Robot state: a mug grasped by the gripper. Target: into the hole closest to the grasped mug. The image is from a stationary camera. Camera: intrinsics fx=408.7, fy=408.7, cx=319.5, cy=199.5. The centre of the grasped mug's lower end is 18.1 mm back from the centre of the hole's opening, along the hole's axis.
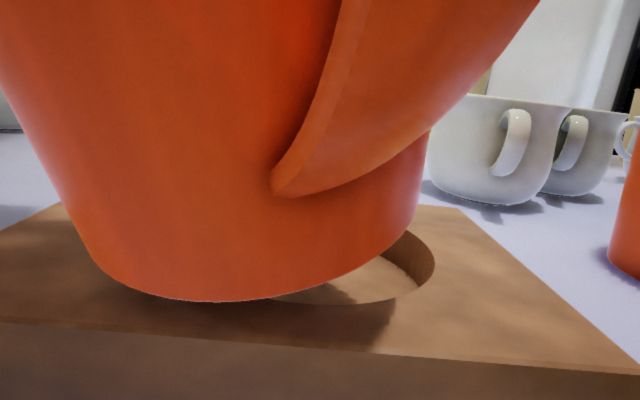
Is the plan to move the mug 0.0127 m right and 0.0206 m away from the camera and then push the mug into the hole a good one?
Not yet. Tilt the mug's rear end 10.3 deg right and 14.4 deg away from the camera, pivoting on its bottom. Then make that move, and push it straight in.
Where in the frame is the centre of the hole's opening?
(305,237)
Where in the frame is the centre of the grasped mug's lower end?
(257,189)
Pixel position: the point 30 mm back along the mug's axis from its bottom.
(235,43)
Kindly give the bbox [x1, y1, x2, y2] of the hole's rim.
[170, 199, 434, 304]
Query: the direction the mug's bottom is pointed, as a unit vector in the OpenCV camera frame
[0.05, 0.86, 0.51]
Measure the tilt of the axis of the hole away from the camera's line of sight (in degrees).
68.5 deg
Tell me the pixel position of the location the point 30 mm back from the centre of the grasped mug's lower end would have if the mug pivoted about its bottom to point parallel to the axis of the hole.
(269,42)
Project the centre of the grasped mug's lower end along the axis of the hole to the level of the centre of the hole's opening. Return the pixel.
(252,265)
